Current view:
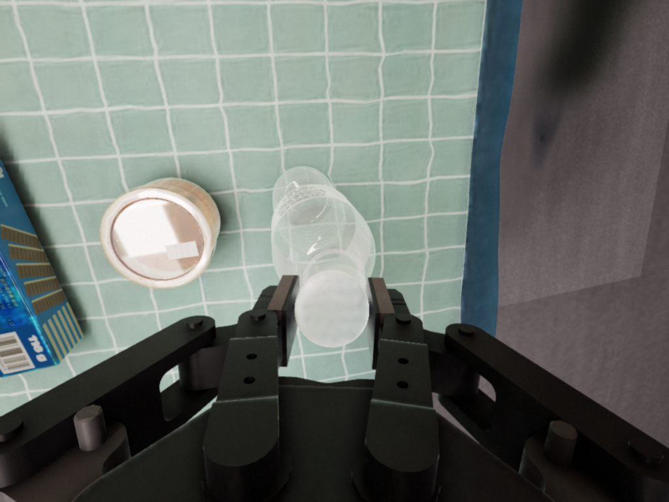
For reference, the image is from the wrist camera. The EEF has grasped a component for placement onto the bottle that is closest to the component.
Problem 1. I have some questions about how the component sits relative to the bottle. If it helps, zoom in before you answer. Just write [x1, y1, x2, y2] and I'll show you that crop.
[270, 220, 420, 370]
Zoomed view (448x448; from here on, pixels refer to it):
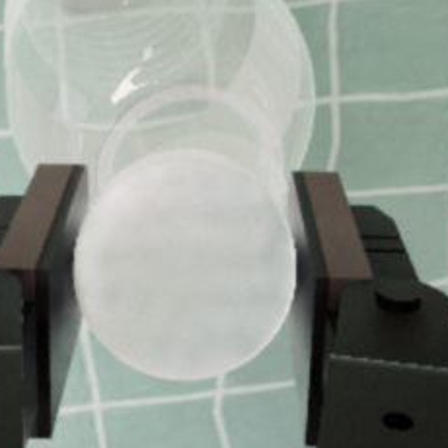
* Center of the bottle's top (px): [205, 211]
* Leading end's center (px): [185, 252]
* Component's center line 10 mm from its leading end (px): [185, 265]
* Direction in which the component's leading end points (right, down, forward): [0.00, -0.03, 1.00]
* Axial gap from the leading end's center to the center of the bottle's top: 8.0 mm
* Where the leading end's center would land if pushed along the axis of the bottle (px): [177, 227]
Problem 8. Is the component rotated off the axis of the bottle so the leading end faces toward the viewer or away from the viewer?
Away
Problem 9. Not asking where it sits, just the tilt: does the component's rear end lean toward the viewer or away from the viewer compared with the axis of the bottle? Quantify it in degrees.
20° toward
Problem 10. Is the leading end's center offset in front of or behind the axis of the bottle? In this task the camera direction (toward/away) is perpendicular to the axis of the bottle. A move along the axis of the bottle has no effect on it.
Behind
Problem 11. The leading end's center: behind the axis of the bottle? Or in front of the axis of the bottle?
Behind
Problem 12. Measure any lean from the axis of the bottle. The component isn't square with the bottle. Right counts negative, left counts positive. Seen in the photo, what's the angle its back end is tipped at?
3°
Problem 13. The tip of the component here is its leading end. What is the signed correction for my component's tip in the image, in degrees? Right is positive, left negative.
-3°
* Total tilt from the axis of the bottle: 21°
